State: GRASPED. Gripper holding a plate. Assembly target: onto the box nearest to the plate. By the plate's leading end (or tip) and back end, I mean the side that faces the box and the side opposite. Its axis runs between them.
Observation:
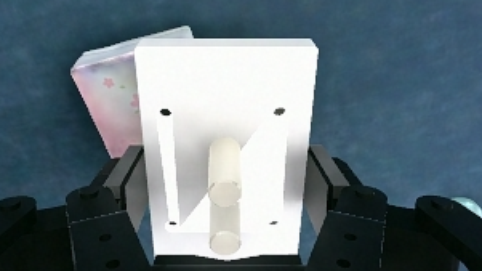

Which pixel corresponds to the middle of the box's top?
(157, 129)
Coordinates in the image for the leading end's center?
(225, 159)
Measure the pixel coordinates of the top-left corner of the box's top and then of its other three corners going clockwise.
(67, 71), (187, 37), (234, 179), (132, 204)
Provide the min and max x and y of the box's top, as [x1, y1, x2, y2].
[67, 37, 234, 204]
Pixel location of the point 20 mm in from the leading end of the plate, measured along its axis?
(226, 191)
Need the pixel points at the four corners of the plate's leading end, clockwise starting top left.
(139, 38), (312, 38), (292, 251), (159, 252)
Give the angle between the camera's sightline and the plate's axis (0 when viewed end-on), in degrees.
34
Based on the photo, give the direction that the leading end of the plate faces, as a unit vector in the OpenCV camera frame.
[-0.01, -0.41, 0.91]
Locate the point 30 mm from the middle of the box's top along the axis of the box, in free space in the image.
(146, 169)
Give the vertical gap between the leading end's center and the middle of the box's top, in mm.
24.8
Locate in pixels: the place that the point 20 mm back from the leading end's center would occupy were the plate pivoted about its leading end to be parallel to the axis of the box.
(227, 192)
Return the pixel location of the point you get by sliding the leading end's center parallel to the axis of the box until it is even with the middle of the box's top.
(224, 127)
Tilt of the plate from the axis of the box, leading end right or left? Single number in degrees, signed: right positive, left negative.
1
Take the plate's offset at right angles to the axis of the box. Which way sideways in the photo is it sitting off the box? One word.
right
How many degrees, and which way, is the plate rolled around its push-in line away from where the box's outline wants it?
16° clockwise.
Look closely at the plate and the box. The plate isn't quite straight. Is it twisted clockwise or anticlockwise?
clockwise
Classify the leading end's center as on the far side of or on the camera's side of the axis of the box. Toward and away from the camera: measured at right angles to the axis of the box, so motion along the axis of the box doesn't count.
Camera's side
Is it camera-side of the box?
Yes.
